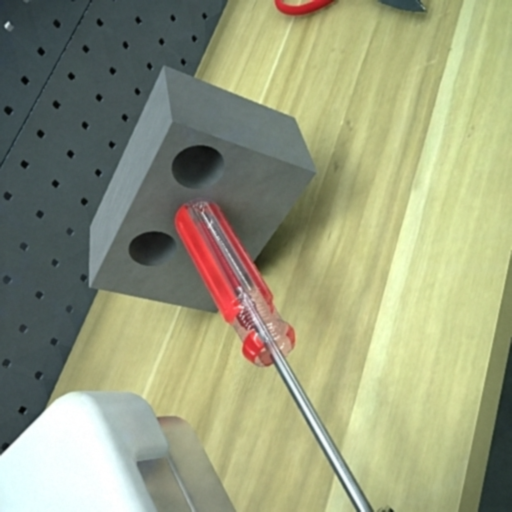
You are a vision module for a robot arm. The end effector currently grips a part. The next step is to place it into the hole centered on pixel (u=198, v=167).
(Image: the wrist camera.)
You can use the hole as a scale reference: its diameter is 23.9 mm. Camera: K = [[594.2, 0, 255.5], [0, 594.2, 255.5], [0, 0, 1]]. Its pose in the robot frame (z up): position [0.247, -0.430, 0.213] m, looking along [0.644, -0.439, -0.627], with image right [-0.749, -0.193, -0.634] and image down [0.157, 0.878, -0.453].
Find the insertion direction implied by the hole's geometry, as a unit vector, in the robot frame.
[0.47, -0.88, 0.00]
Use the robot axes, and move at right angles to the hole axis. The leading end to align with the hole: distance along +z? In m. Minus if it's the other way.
0.0154
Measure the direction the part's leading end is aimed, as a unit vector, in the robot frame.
[0.59, -0.78, 0.21]
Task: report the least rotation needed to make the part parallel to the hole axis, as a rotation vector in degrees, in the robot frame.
[11, 6, -9]
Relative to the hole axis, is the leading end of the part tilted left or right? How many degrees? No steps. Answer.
15° left
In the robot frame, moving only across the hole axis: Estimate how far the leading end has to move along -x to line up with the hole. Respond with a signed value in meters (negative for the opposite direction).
0.0161
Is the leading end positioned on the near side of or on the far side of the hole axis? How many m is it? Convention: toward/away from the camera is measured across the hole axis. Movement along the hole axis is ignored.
0.0232 m to the far side
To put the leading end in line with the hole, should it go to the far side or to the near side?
near side
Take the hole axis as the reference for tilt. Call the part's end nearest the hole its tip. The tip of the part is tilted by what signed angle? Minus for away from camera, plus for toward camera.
+5°
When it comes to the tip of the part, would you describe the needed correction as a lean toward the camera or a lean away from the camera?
Away
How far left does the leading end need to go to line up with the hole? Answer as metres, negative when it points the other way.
-0.0055
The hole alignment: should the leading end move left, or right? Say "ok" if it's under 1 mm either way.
right
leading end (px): (194, 211)
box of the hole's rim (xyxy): [171, 145, 225, 188]
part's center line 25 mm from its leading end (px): (214, 247)
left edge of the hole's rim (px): (171, 172)
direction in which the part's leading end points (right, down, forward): [-0.43, -0.69, 0.59]
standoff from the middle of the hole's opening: 0.0019 m
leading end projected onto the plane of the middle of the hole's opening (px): (193, 208)
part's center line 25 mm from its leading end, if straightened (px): (200, 248)
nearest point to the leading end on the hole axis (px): (199, 170)
